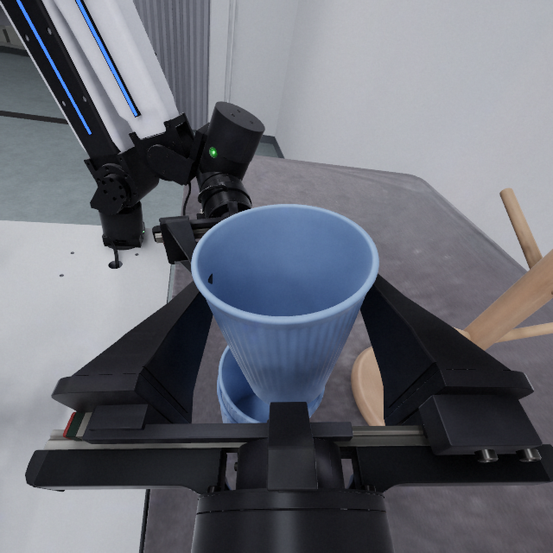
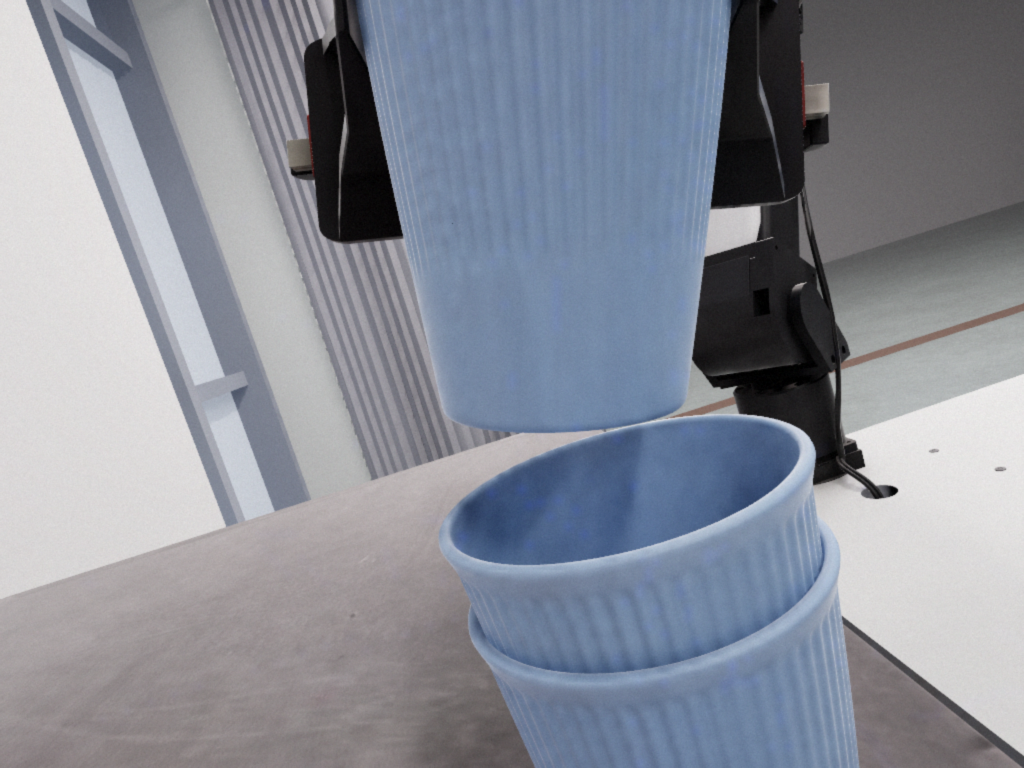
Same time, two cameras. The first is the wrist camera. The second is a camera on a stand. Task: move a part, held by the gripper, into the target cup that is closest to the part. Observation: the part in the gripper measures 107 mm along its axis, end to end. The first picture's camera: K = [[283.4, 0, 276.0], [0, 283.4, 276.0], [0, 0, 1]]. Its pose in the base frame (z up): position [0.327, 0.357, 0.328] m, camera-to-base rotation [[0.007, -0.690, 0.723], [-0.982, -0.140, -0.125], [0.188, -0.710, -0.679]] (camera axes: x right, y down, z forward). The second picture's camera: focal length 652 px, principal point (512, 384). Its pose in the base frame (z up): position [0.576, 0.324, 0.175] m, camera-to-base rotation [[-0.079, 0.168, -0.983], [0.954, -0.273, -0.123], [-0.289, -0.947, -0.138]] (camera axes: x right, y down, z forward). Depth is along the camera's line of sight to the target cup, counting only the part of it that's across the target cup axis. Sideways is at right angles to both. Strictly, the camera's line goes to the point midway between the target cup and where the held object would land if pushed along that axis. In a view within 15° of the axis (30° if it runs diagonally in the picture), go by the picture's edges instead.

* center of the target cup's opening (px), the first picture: (273, 370)
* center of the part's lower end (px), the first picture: (287, 369)
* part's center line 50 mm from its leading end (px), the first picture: (286, 326)
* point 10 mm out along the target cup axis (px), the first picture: (275, 363)
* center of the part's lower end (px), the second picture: (563, 403)
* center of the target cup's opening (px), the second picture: (614, 477)
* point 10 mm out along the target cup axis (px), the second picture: (602, 435)
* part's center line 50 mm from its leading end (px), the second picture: (551, 181)
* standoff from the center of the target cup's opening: 17.6 mm
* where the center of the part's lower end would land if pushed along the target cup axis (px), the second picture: (583, 473)
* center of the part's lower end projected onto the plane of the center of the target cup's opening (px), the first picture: (282, 381)
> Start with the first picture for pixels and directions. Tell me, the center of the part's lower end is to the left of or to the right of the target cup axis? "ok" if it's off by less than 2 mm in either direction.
right
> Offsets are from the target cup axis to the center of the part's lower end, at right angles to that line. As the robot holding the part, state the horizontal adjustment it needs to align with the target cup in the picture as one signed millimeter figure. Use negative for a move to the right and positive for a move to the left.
+9.2 mm
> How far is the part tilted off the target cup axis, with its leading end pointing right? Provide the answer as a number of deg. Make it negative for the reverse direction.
12.6
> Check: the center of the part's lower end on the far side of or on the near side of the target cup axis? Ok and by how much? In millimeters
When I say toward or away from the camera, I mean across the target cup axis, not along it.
near side, 5.2 mm
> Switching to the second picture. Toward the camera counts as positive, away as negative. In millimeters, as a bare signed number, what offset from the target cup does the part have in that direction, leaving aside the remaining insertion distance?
-8.3
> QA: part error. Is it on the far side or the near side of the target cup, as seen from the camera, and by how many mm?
Far side, 8.3 mm
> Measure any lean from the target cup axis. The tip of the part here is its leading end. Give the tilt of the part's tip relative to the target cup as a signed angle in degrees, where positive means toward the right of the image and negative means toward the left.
-13.1°
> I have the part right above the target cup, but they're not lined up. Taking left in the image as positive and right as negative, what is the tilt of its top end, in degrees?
-13.1°
